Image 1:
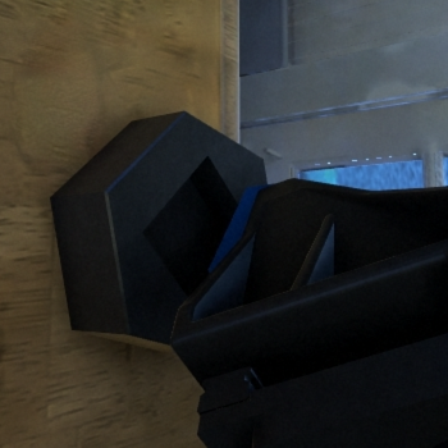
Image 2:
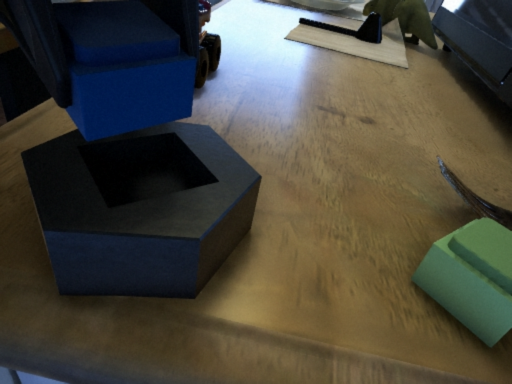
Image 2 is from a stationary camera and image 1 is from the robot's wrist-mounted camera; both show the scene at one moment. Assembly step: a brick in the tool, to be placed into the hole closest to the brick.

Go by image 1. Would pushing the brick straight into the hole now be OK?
Not yet. Tilt the brick's rear end 4 degrees toward the bottom of the picture and 8 degrees toward the viewer, pivoting on its leading end. Roll it 5 degrees clockwise, as seen from its rear end. Shift the brick 8.8 mm toward the top of the picture. Then slide it straight in.

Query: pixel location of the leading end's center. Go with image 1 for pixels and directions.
(253, 263)

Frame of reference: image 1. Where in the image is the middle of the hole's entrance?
(205, 235)

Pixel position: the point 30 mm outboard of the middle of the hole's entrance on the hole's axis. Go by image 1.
(279, 232)

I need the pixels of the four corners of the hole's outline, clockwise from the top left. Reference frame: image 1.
(208, 155), (258, 238), (203, 318), (141, 231)

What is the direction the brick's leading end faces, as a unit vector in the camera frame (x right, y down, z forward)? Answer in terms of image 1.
[-0.88, 0.15, 0.44]

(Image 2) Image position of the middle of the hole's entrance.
(147, 163)

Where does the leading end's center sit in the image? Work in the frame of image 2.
(120, 99)

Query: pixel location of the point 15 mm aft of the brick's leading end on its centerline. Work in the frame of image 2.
(116, 53)

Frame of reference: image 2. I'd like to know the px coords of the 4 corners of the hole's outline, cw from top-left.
(76, 146), (175, 132), (219, 181), (107, 208)

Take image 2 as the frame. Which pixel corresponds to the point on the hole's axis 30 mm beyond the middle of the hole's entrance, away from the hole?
(145, 77)

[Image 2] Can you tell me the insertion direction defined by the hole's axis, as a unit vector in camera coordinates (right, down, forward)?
[-0.16, 0.79, 0.59]

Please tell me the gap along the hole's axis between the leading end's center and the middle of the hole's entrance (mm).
20.8

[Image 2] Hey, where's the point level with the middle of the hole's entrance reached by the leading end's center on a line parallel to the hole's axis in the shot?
(123, 156)

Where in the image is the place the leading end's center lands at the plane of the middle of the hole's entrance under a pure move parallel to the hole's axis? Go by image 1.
(203, 263)

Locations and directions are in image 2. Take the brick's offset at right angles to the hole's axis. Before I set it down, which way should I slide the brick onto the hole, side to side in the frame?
Right

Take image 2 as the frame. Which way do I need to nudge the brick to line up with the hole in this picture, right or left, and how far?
Right, 7.5 mm
